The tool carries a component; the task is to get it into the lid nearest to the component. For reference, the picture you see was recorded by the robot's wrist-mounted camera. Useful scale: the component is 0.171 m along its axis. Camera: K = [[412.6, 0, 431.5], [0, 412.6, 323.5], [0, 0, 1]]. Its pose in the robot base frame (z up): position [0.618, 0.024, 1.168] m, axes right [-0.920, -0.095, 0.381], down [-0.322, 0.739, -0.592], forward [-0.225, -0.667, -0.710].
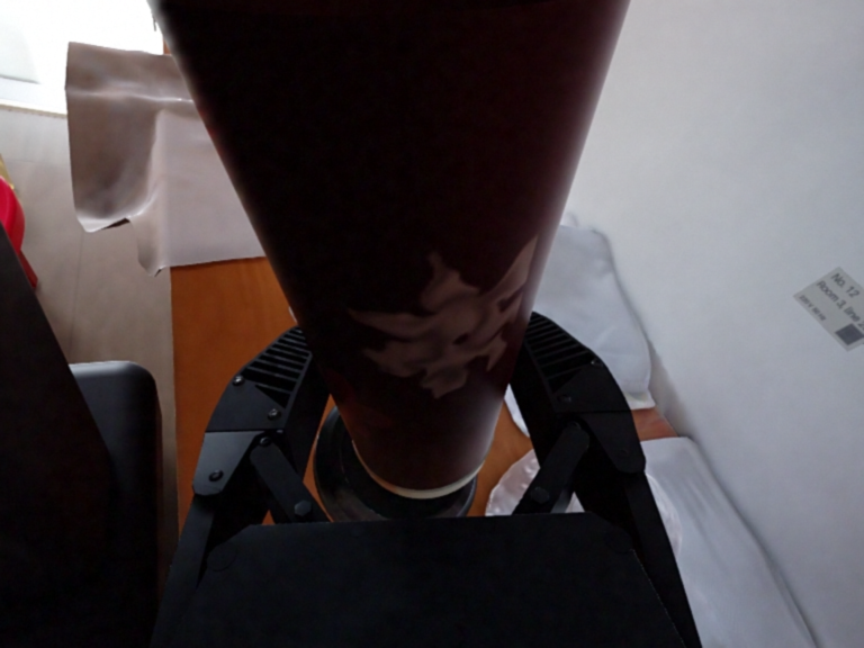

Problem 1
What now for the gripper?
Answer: Swing the component's rear end 23° to the right and 4° toward the bottom of the picture, pivoting on its lower end. Then push it straight in.

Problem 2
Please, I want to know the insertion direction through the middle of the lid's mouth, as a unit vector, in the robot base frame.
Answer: [0.00, 0.00, -1.00]

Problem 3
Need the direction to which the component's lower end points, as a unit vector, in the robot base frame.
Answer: [-0.40, 0.02, -0.92]

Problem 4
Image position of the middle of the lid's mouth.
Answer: [407, 450]

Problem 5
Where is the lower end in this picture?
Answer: [423, 432]

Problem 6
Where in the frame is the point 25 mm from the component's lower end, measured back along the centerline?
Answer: [421, 403]

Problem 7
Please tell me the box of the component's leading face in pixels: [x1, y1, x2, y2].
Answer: [357, 378, 490, 499]

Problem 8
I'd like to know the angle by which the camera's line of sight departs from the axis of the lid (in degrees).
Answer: 29

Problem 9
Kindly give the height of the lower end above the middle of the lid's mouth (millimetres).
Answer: 24

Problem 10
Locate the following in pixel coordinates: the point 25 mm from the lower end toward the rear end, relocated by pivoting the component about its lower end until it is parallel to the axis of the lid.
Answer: [444, 409]

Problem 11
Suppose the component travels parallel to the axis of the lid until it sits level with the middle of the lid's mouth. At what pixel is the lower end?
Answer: [406, 450]

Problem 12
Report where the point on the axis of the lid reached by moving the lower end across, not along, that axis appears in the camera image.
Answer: [423, 431]
